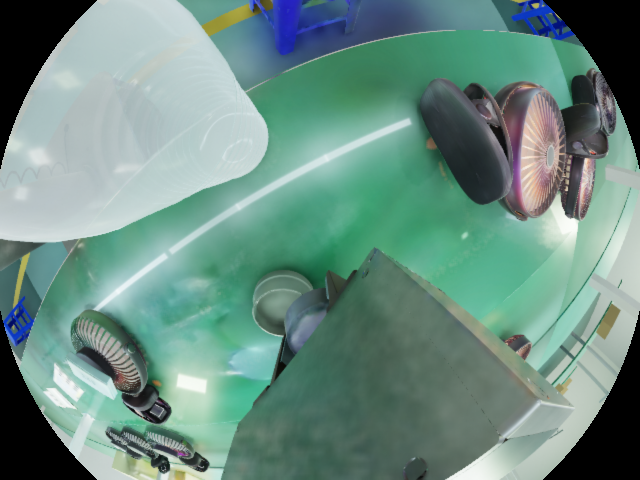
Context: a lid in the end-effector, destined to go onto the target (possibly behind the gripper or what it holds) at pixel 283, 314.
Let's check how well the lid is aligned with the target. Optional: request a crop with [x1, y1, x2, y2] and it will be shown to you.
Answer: [230, 210, 430, 410]
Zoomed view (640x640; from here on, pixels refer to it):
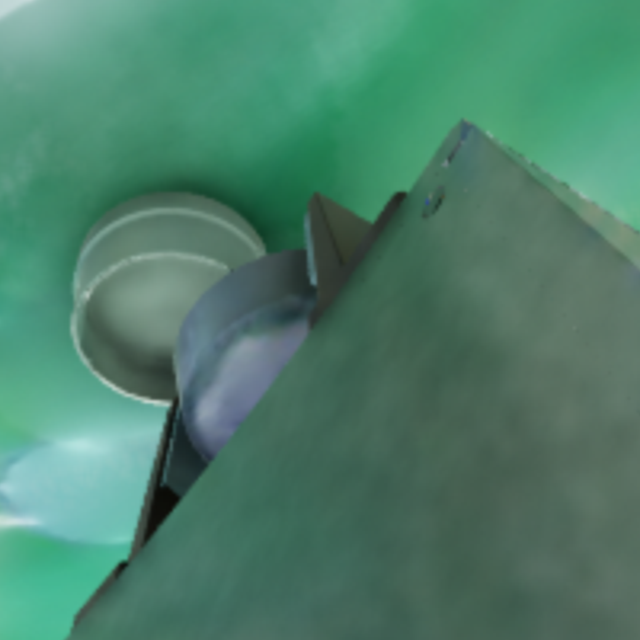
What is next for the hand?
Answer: Swing the lid's back end 6° to the left, pivoting on its leading end. Shift the lid 32.8 mm to the left and 8.7 mm away from the viewer. Then push it straight on.
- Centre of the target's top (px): (172, 333)
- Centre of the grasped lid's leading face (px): (295, 351)
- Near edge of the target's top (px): (160, 248)
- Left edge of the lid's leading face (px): (174, 369)
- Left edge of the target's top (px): (72, 338)
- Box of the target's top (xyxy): [71, 248, 273, 405]
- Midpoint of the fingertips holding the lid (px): (286, 335)
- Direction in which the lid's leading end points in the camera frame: [-0.23, -0.31, 0.92]
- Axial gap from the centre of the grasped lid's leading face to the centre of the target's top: 22.4 mm
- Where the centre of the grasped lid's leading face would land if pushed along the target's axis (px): (285, 301)
